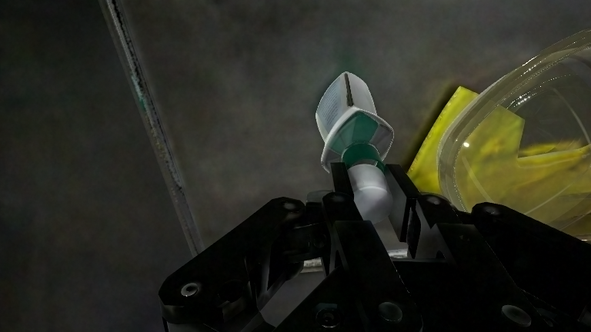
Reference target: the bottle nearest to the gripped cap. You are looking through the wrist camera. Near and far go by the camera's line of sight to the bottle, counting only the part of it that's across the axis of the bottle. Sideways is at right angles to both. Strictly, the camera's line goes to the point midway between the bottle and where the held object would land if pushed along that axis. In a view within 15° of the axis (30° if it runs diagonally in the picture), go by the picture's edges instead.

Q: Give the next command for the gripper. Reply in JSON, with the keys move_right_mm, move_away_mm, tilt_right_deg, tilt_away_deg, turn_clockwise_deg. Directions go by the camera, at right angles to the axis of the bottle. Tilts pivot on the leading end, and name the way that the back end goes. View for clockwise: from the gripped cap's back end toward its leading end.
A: {"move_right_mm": 2.9, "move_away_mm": -3.1, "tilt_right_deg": 1, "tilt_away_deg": -5, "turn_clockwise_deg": 0}
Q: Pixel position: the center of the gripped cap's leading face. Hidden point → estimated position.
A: (362, 183)
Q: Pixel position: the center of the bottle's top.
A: (365, 175)
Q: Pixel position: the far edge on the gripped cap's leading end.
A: (367, 199)
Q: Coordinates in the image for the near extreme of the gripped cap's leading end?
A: (356, 165)
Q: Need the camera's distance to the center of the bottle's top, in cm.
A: 17.0 cm
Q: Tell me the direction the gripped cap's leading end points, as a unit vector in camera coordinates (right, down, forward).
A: [0.00, -0.54, 0.84]
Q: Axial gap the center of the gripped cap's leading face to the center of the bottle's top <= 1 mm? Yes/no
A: yes
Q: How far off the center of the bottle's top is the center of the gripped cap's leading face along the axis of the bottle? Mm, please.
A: 1 mm
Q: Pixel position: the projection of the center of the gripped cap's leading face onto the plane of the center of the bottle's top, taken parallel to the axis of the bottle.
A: (361, 182)
